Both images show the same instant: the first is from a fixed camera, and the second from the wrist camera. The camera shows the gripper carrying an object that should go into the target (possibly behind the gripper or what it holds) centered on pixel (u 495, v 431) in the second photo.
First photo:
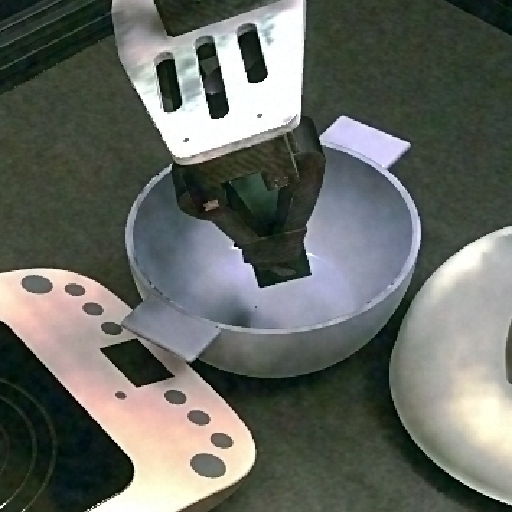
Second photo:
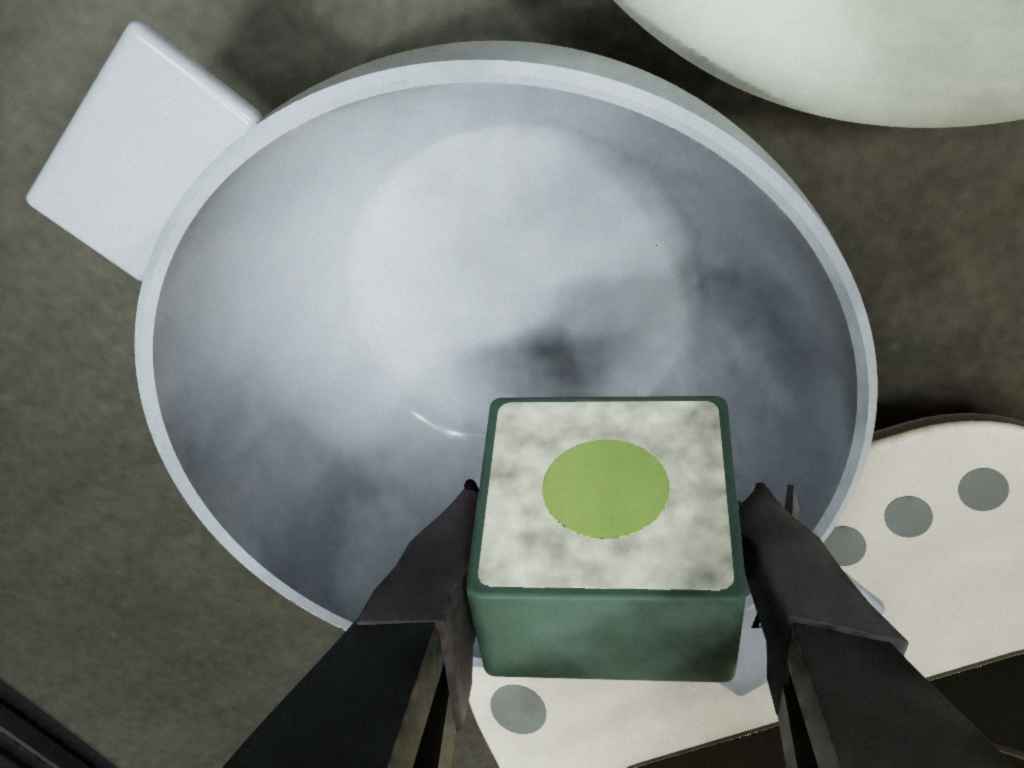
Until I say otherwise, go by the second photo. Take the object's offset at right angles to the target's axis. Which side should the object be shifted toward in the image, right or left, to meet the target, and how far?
Left, 18.6 mm

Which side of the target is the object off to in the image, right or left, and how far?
Right, 18.6 mm

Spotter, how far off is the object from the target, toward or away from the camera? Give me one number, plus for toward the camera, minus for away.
+2.5 mm

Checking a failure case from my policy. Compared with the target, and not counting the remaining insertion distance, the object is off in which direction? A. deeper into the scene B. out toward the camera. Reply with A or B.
B

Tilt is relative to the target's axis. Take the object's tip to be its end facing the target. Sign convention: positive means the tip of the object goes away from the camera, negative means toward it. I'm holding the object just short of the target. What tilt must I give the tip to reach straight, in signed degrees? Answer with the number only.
11
